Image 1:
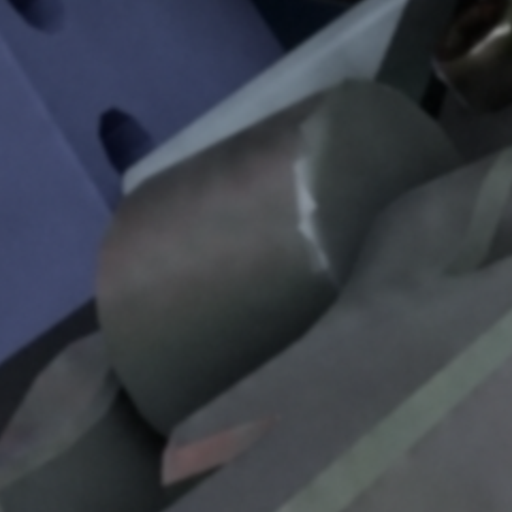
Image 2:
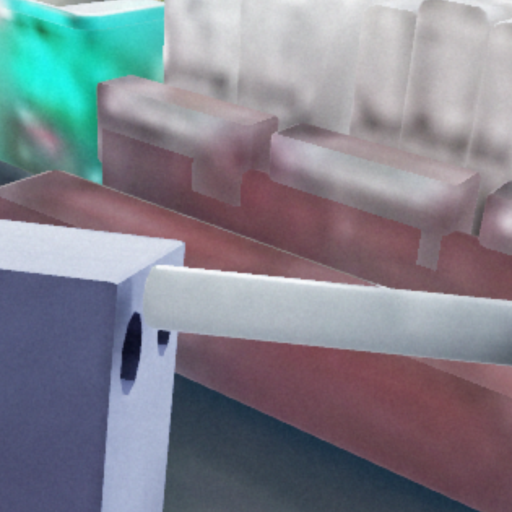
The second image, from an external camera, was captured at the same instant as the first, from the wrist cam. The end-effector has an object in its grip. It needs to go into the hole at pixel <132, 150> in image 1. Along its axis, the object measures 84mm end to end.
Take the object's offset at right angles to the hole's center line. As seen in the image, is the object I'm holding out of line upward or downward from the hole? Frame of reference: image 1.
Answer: downward
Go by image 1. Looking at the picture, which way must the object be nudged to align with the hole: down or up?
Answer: Up
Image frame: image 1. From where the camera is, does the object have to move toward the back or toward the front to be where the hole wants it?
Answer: back
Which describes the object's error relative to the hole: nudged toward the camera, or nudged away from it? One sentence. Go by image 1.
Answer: It's nudged toward the camera.
